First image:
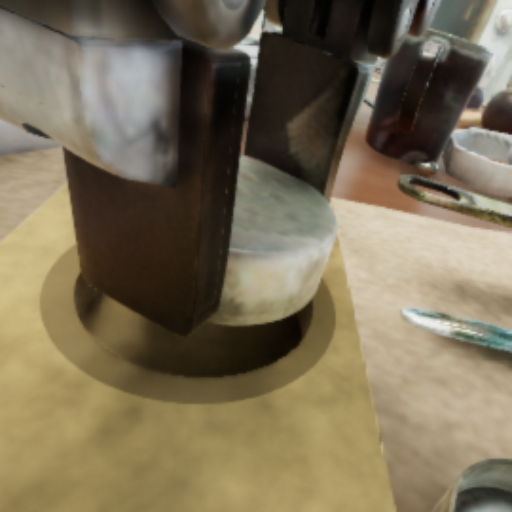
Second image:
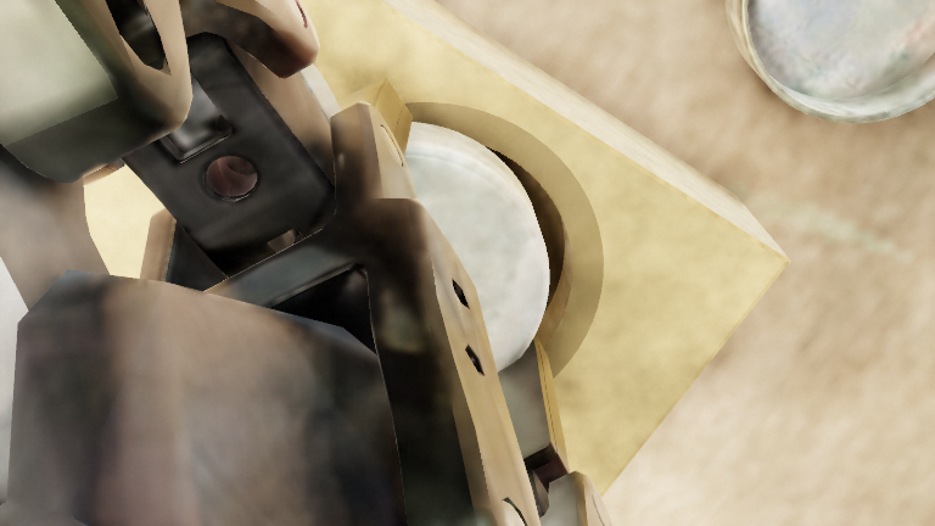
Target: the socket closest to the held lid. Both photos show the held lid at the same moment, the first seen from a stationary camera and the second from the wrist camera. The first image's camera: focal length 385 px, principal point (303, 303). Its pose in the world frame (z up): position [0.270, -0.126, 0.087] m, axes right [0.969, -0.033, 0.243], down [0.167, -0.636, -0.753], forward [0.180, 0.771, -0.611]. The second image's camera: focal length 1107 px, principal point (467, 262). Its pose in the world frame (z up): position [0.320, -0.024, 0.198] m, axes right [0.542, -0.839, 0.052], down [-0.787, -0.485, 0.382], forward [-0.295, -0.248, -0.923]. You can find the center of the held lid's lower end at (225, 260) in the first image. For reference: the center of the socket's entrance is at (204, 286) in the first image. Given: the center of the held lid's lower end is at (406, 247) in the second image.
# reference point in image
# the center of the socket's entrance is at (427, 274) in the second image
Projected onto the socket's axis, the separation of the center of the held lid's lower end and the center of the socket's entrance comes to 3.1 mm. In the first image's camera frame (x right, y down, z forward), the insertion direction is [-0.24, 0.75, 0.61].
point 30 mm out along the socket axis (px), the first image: (220, 135)
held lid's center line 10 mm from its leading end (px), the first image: (232, 218)
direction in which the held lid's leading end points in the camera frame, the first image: [-0.26, 0.76, 0.60]
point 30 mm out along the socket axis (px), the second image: (432, 362)
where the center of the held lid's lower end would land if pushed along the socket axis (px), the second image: (406, 240)
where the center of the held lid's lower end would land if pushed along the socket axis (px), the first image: (223, 272)

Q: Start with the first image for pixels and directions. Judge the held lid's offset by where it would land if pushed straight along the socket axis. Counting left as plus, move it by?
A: 3.5 mm

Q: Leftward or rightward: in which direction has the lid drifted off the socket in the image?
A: Rightward

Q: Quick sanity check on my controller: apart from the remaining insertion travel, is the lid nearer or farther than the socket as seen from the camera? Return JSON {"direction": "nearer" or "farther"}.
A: {"direction": "farther"}

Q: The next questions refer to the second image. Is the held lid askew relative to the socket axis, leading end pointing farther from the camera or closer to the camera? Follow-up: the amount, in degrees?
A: 1° farther
